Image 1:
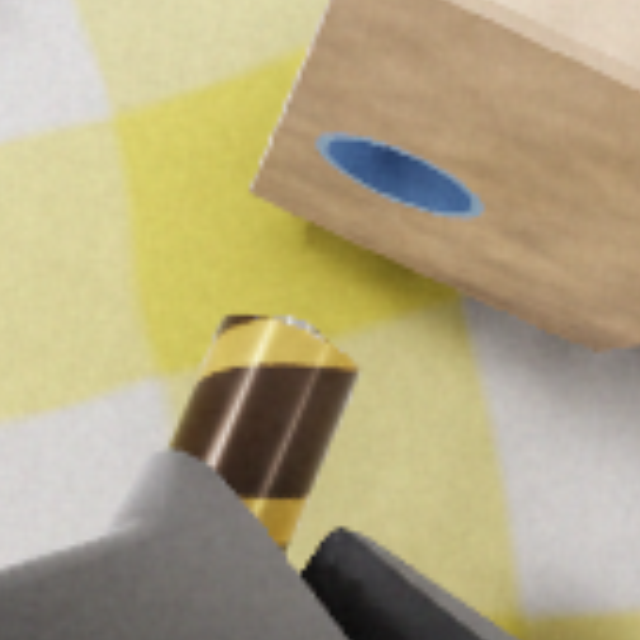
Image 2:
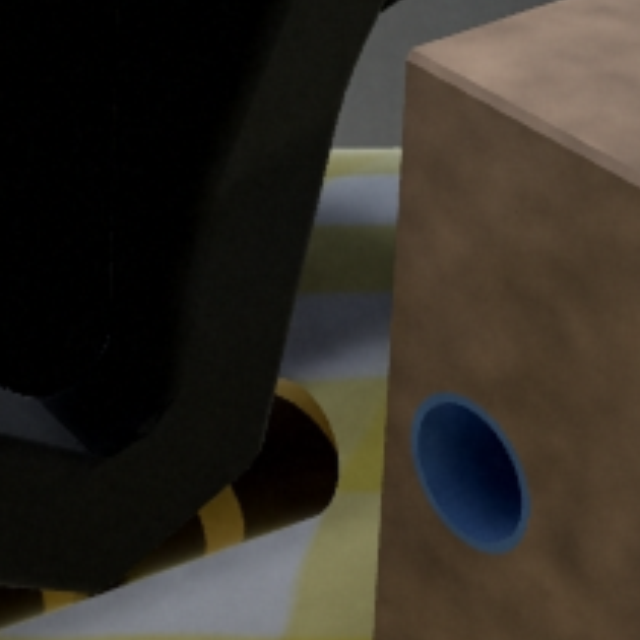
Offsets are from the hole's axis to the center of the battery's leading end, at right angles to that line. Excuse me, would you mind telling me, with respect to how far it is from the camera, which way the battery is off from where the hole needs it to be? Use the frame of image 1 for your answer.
Too near the camera

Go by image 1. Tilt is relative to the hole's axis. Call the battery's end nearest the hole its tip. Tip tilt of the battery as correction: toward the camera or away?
As correction, the tip should be tilted 9° toward the camera.

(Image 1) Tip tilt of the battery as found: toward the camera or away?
As found, the tip is tilted 9° away from the camera.

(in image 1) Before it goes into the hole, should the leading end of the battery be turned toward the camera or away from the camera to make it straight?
toward

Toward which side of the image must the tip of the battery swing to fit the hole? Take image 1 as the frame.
Right

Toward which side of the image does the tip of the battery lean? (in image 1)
Left

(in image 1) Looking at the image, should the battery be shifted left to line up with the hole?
No
